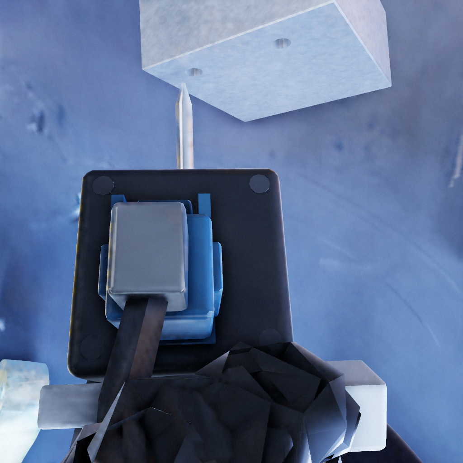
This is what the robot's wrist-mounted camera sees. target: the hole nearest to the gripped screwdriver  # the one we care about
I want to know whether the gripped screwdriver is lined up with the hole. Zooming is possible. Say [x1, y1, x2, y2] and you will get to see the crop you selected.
[110, 40, 230, 160]
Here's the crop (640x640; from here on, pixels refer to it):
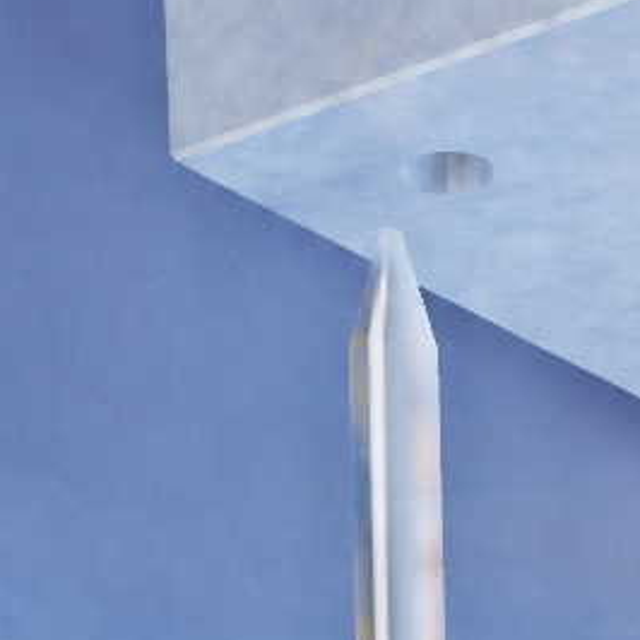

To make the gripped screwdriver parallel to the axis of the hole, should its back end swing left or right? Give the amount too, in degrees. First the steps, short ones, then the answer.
Leading end at (390, 231)
20 mm back along its center line: (396, 523)
If it were straight, that would be at (403, 520)
The difference has a component of 7.6 px left
At about 14.93 px/mm, that's 7.6 / 14.93 = 0.5 mm
Its back end leans asin(0.5 / 20) = 1° that way, so its leading end points right
Answer: 1° right

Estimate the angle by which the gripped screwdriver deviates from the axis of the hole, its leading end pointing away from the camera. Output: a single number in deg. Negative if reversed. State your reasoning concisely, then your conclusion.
If it were straight, the gripped screwdriver would be seen about 67° from end-on
It's seen about 69° from end-on
Its back end leans 69 - 67 = 2° away from the camera, so its leading end points towards the camera
Answer: -2

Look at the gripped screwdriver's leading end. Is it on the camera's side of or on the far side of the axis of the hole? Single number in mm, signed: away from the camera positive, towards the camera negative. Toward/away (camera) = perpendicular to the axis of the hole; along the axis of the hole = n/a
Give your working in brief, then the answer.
Leading end at (390, 231), hole at (447, 173)
Gap along the axis ≈ 5.5 mm
Pushed straight in, it lands at (386, 152)
Its miss has a component of 21.6 px towards the camera
Scale that way ≈ 6.39 px/mm
Offset = 21.6 / 6.39 = 3.4 mm
Answer: -3.4

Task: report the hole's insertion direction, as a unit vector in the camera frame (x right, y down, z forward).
[-0.05, -1.00, 0.08]

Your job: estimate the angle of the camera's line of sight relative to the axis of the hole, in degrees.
66

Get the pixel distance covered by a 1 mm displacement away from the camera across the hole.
6.3

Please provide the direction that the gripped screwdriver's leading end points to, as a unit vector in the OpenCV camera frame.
[-0.02, -1.00, 0.04]

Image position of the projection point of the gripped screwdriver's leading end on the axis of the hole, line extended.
(450, 250)
